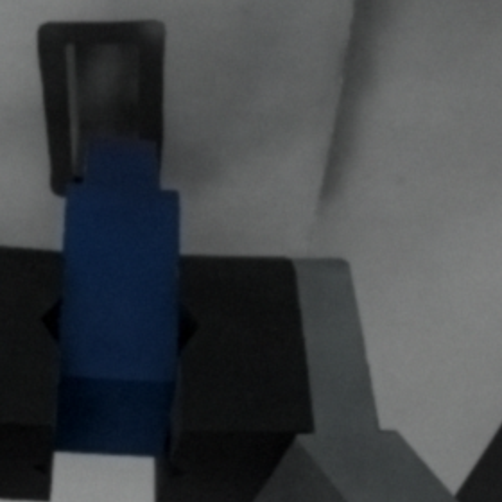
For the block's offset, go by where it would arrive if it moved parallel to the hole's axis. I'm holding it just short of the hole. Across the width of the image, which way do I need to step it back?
To the left.
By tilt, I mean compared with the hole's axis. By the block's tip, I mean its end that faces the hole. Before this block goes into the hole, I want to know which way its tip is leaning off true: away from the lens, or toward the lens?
Away from the lens
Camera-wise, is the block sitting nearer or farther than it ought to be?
farther
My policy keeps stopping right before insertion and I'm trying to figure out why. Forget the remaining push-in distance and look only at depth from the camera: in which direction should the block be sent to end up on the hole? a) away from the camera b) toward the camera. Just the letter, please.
b
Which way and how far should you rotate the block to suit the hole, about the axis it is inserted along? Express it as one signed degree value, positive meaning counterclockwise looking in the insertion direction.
+5°
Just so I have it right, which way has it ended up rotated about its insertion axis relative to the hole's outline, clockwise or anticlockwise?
Clockwise
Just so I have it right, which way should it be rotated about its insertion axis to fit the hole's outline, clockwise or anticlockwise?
Anticlockwise
